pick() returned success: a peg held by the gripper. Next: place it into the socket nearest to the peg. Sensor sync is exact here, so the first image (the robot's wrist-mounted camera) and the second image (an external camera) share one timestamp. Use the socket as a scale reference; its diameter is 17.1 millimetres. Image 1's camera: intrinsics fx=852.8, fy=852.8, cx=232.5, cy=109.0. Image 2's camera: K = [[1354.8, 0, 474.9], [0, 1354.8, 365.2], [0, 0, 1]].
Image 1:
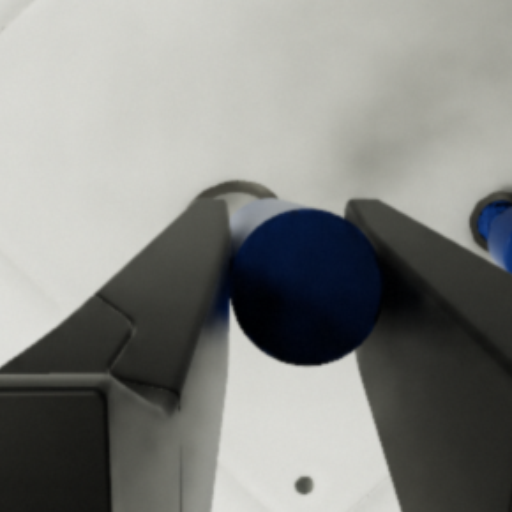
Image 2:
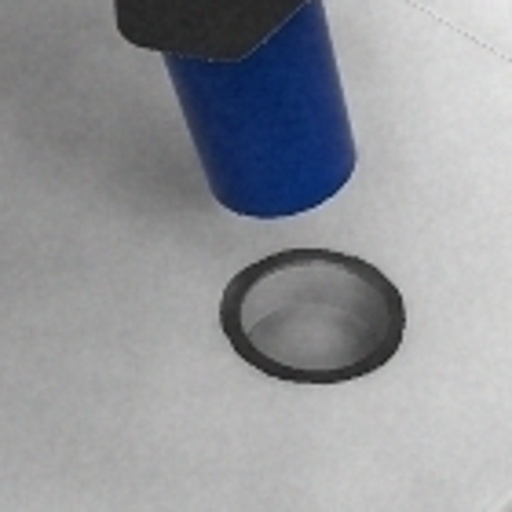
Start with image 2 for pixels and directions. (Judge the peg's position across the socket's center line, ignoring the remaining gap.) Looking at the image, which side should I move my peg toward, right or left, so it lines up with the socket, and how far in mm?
Right, 4.2 mm
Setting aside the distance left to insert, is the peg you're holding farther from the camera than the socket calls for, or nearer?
Farther
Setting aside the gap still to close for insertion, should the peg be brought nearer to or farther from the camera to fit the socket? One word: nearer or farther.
nearer
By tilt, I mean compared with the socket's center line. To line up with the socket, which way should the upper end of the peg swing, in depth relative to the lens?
Away from the lens
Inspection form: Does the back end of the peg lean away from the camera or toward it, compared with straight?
The back end leans 2° toward the camera.
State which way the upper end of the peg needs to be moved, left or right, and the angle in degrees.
Right, 13 degrees
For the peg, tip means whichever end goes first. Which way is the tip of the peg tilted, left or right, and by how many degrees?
Right, 13 degrees
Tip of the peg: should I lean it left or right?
Left.
